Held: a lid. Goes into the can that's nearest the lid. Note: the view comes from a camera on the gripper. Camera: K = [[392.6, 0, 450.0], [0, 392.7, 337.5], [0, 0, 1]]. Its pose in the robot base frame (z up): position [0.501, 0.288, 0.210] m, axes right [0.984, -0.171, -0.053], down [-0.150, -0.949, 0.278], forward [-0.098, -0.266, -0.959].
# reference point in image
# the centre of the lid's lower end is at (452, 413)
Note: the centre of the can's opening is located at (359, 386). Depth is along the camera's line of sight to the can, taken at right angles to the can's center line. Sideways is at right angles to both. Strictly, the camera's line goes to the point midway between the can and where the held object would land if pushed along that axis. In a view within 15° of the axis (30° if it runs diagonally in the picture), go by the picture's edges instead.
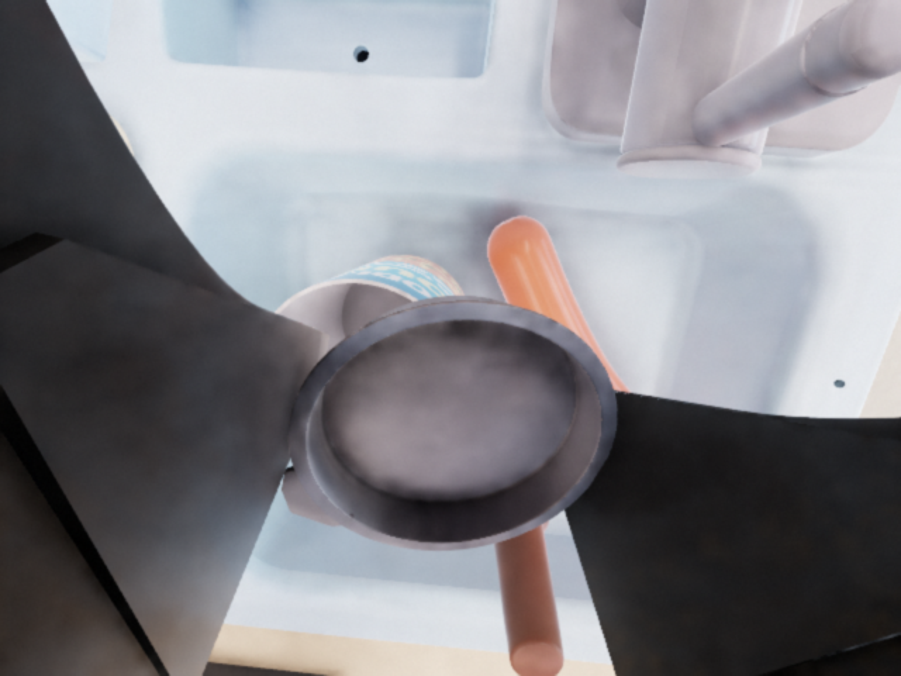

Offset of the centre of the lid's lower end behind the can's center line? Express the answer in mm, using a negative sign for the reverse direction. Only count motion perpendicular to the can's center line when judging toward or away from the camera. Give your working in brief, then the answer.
Leading end at (452, 413), can at (359, 386)
Gap along the axis ≈ 20.9 mm
Pushed straight in, it lands at (456, 379)
Its miss has a component of 42.9 px toward the viewer
Scale that way ≈ 3.24 px/mm
Offset = 42.9 / 3.24 = 13.2 mm
=> -13.2

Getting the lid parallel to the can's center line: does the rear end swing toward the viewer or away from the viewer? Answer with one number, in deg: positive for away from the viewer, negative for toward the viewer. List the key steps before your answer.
Leading end at (452, 413)
10 mm back along its center line: (456, 445)
If it were straight, that would be at (450, 436)
The difference has a component of 6.9 px away from the viewer
At about 4.33 px/mm, that's 6.9 / 4.33 = 1.6 mm
Its rear end leans asin(1.6 / 10) = 9° that way, so its leading end points toward the viewer
=> -9

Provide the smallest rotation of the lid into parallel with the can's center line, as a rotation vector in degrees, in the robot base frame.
[-14, -5, 0]

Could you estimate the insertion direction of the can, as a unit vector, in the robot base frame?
[0.00, 0.00, -1.00]

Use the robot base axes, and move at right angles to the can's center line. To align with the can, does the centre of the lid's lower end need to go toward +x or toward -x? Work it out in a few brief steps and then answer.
Move to the right ≈ -24.6 mm, along [0.85, -0.53, 0.00]
Move away from the viewer ≈ 13.2 mm, along [-0.53, -0.85, 0.00]
x: -24.6 × 0.85 + 13.2 × -0.53 = -27.9 mm
=> -x

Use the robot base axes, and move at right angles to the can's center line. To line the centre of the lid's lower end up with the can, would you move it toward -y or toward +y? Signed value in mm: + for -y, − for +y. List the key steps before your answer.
Move to the right ≈ -24.6 mm, along [0.85, -0.53, 0.00]
Move away from the viewer ≈ 13.2 mm, along [-0.53, -0.85, 0.00]
y: -24.6 × -0.53 + 13.2 × -0.85 = 1.8 mm
=> -1.8

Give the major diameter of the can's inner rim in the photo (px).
211 px

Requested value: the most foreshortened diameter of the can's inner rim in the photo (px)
188 px

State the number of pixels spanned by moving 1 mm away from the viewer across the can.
3.2

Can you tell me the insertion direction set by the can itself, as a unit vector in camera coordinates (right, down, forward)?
[0.05, -0.28, 0.96]

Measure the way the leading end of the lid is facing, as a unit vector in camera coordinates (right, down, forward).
[-0.08, -0.49, 0.87]
